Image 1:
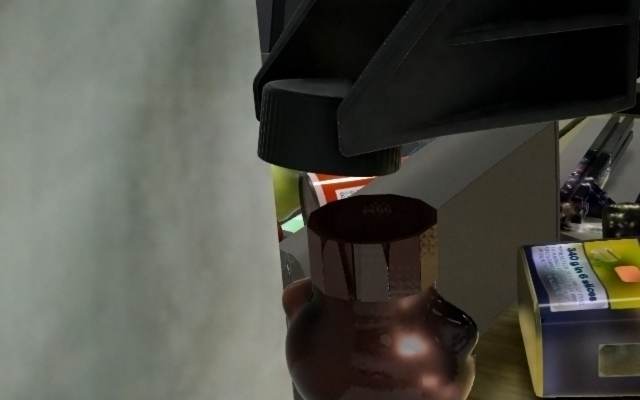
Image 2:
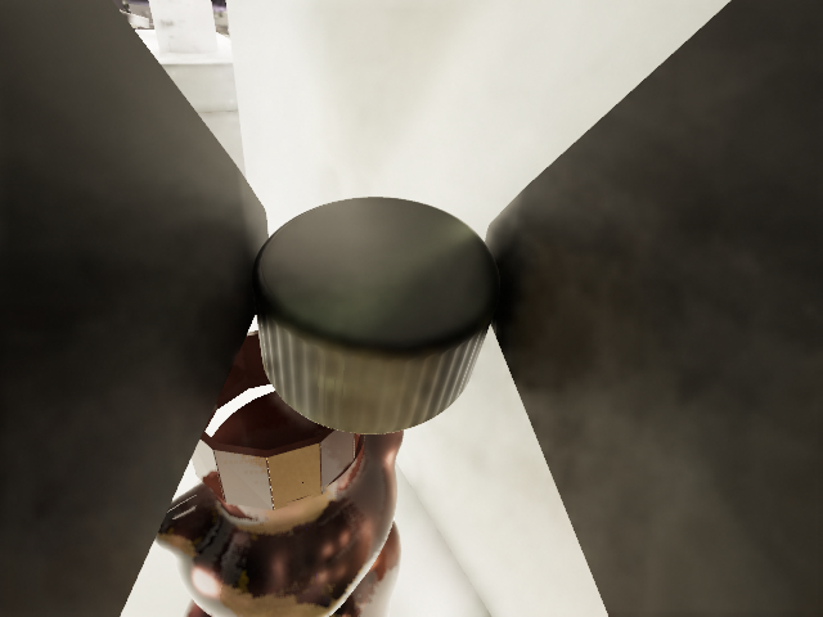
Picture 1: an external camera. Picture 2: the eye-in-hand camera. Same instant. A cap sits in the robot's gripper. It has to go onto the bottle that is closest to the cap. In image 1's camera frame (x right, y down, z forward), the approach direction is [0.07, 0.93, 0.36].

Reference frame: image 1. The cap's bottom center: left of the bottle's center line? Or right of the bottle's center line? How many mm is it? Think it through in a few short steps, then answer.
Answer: Bottom at [327, 162], bottle at [372, 217]
Gap along the axis ≈ 10.7 mm
Pushed straight on, it lands at [330, 199]
Its miss has a component of 40.7 px left
Scale that way ≈ 3.79 px/mm
Offset = 40.7 / 3.79 = 10.7 mm
Final answer: Left, 10.7 mm
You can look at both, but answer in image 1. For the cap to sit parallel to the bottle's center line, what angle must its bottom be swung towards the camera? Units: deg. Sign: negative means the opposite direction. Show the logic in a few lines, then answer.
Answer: If it were straight, the cap would be seen about 71° from end-on
It's seen about 77° from end-on
Its back end leans 77 - 71 = 6° farther from the camera, so its bottom points closer to the camera
Final answer: -6
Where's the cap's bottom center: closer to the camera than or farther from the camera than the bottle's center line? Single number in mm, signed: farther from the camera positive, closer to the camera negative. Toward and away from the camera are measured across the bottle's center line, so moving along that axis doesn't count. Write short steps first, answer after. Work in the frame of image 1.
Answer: Image 1: bottom at [327, 162], bottle at [372, 217]
Image 2: bottom at [372, 339], bottle at [274, 382]
Let g be the gap along the axis, d the offset away from image 1's camera, and s the offset to the right in image 1
s ≈ -10.8 mm
In image 1 it looks 15.4 mm out along the axis: 0.92 g + 0.38 d + 0.01 s = 15.4
In image 2 it looks 5.1 mm out along the axis: 0.71 g - 0.52 d - 0.47 s = 5.1
Solving: g = 10.8 mm, d = 14.7 mm
Final answer: 14.7
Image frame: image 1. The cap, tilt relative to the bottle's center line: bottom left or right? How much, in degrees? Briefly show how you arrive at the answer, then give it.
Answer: Bottom at [327, 162]
20 mm back along its center line: [334, 88]
If it were straight, that would be at [322, 89]
The difference has a component of 12.0 px right
At about 3.83 px/mm, that's 12.0 / 3.83 = 3.1 mm
Its back end leans asin(3.1 / 20) = 9° that way, so its bottom points left
Final answer: Left, 9°
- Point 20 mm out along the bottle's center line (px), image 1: [368, 143]
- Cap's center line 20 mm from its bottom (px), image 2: [379, 257]
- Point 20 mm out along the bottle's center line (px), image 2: [264, 296]
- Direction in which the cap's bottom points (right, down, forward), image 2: [-0.11, 0.67, 0.73]
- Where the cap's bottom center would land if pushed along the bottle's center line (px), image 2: [369, 381]
